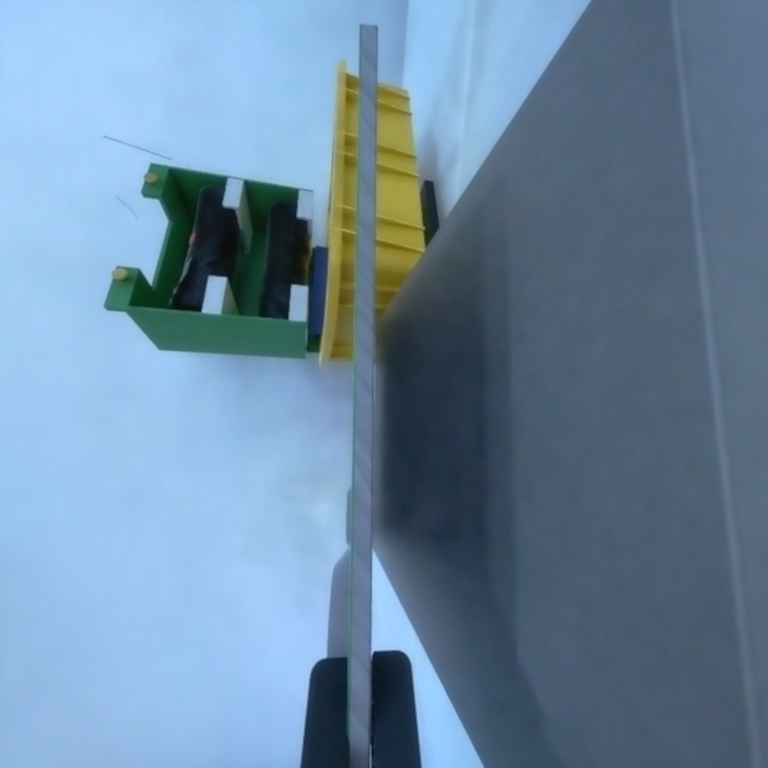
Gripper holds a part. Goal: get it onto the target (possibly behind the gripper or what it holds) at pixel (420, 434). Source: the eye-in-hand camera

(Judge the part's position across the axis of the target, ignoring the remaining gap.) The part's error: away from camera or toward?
Away from the camera.

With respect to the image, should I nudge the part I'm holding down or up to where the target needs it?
down

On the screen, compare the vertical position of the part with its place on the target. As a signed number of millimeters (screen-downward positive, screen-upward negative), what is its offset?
-4 mm

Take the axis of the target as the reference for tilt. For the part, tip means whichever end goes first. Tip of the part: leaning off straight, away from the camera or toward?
Toward

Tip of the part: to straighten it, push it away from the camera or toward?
Away

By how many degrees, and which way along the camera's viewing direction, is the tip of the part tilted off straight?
9° toward the camera
